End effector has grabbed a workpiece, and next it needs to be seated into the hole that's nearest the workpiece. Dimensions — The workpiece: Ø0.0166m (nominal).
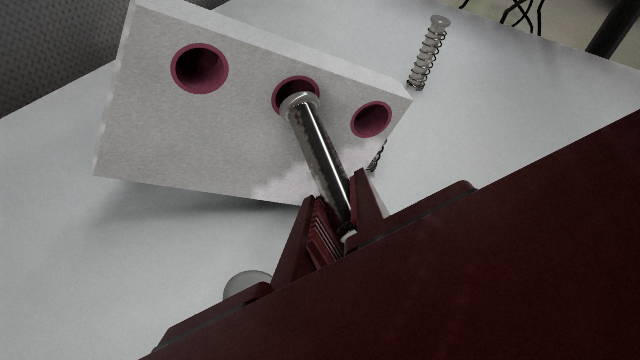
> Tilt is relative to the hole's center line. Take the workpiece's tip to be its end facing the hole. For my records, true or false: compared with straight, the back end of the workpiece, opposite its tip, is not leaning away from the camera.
False
